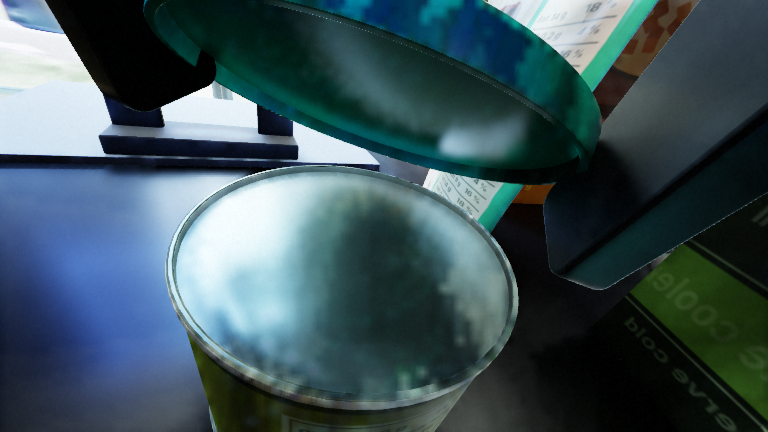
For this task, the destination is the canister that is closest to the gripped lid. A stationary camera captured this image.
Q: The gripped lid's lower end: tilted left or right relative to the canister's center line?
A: Left

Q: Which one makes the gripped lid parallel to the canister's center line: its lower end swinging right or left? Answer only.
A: Right

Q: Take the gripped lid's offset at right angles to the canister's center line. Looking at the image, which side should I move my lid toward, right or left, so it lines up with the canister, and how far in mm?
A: Right, 0.8 mm

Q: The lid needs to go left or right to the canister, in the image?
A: Right

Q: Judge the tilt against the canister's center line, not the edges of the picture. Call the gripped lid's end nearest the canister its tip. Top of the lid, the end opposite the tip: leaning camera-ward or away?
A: Away

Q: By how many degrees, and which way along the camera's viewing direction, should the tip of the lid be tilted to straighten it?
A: 25° away from the camera

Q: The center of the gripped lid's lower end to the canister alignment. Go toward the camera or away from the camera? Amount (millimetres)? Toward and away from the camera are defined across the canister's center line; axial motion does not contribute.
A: Toward, 6.4 mm

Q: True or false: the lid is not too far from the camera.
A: False
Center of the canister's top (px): [361, 228]
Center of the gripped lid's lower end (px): [377, 132]
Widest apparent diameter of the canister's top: 358 px
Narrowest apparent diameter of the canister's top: 231 px
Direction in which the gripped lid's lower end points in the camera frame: [-0.30, 0.95, 0.10]
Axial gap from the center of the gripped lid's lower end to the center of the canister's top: 24.9 mm
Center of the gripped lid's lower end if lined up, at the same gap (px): [379, 139]
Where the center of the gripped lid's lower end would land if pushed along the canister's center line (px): [361, 215]
